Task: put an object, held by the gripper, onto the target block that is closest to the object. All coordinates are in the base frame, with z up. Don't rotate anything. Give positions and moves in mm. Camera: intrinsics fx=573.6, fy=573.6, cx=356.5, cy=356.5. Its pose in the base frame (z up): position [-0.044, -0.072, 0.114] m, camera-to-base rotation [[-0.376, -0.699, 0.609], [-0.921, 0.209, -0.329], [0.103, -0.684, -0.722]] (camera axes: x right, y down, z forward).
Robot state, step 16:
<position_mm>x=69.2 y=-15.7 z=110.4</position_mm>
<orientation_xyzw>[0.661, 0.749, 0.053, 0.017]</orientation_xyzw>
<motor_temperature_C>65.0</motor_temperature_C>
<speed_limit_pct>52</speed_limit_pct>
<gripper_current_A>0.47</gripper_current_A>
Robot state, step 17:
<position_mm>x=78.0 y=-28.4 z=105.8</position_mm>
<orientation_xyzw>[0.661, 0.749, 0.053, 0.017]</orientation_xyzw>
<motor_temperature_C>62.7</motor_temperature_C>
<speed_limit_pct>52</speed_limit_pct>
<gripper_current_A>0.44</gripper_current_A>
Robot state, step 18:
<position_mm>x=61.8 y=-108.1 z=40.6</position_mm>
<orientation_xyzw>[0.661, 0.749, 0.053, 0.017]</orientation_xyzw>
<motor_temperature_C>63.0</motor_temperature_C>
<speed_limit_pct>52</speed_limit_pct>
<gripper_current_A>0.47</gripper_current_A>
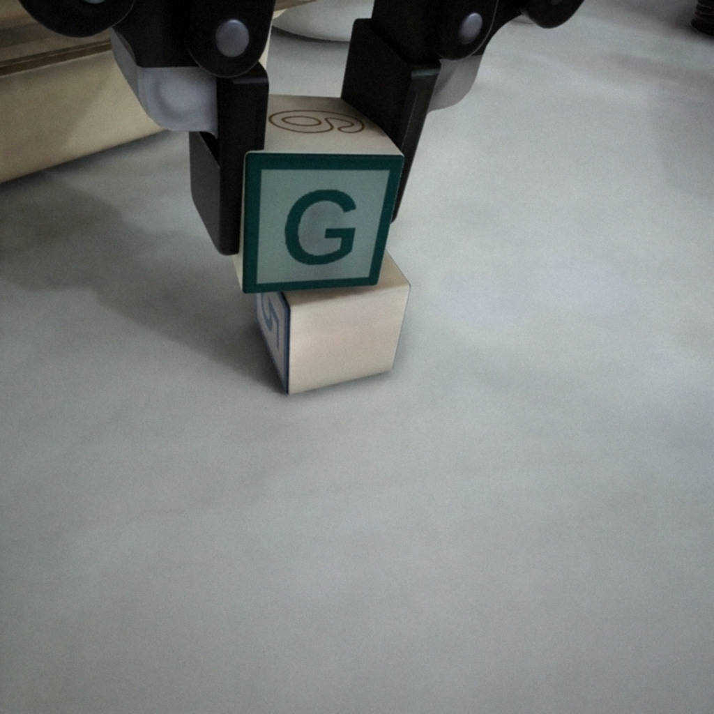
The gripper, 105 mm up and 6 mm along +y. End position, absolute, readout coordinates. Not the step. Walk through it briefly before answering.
Now at x=61.8 y=-108.1 z=40.6
Move by x=0.0 y=6.0 z=105.0
x: 61.8 + 0.0 = 61.8
y: -108.1 + 6.0 = -102.1
z: 40.6 + 105.0 = 145.6
Answer: x=61.8 y=-102.1 z=145.6
